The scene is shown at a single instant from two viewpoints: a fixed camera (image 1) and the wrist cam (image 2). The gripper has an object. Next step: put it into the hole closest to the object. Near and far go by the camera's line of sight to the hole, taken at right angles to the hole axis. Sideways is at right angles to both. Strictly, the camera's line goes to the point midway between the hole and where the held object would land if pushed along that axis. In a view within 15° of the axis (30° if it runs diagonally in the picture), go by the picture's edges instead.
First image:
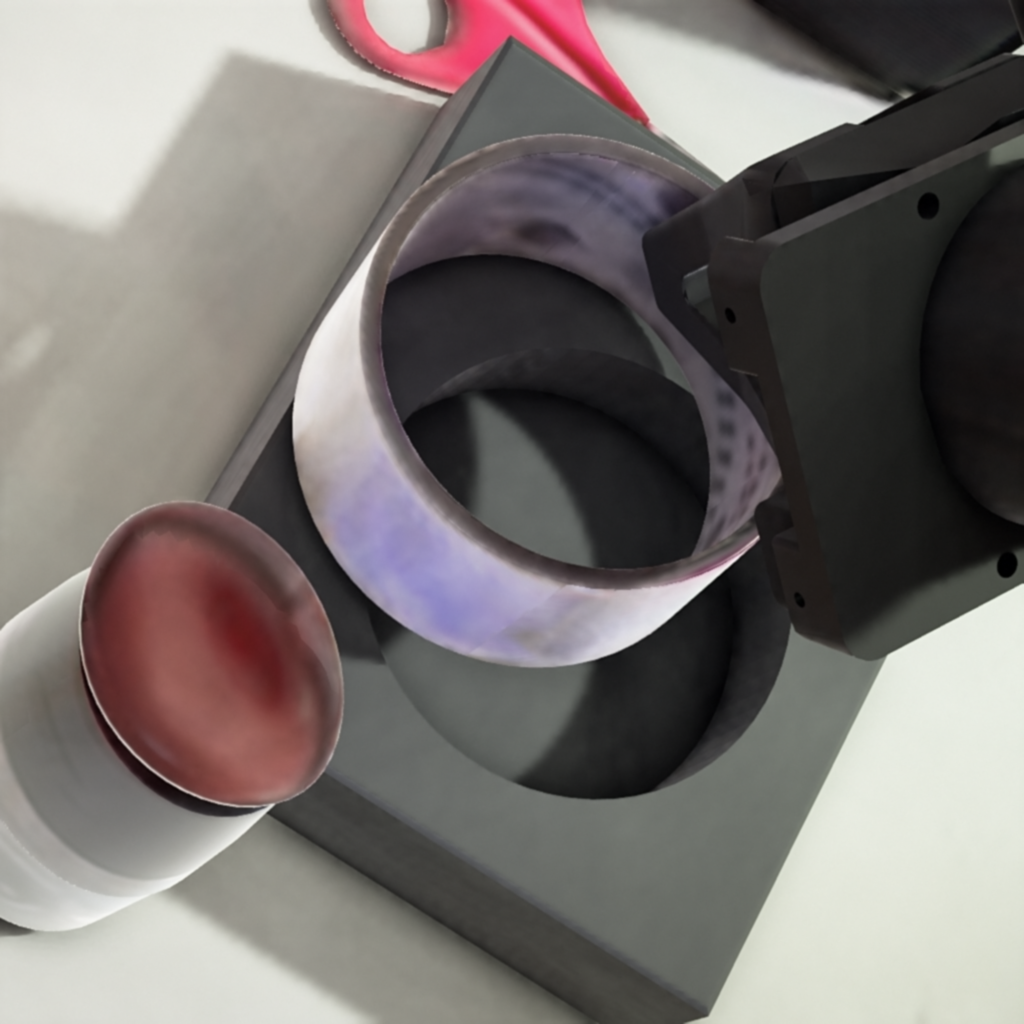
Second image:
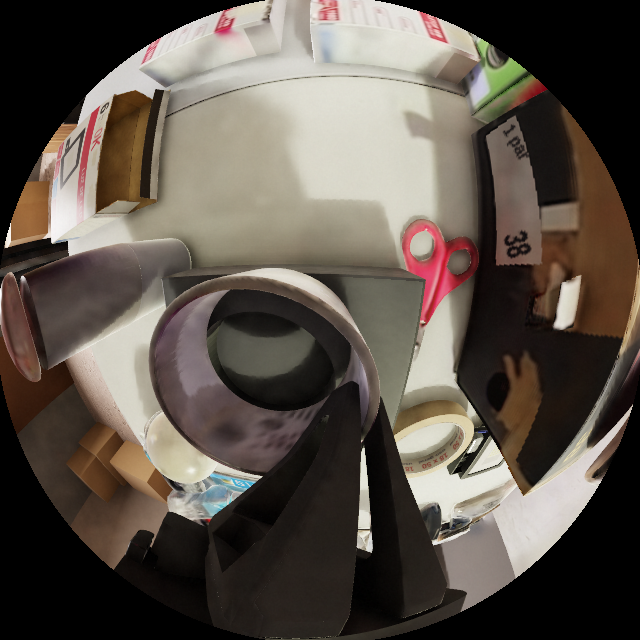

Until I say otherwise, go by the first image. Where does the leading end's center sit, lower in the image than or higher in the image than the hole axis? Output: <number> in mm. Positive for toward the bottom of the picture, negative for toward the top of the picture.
-19.5

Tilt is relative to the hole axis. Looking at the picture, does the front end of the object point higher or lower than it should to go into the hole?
lower

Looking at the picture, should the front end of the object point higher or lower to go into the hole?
higher

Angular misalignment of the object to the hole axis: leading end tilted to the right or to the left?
right

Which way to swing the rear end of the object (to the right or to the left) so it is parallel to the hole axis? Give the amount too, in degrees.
2.1° right
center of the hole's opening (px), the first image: (581, 570)
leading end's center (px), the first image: (513, 448)
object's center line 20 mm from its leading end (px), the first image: (551, 407)
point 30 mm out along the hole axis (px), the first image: (648, 529)
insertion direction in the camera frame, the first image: [-0.35, 0.24, 0.90]
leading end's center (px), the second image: (275, 351)
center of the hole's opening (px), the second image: (261, 381)
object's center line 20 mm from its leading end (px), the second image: (266, 372)
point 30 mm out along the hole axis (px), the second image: (245, 419)
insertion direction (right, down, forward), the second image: [0.05, -0.35, 0.94]
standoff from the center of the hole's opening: 4.5 mm
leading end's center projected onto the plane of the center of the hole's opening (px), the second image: (277, 347)
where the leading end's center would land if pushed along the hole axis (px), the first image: (504, 455)

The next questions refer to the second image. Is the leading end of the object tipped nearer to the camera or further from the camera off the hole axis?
further

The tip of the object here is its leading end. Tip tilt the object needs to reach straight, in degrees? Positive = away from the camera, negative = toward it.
-5.2°
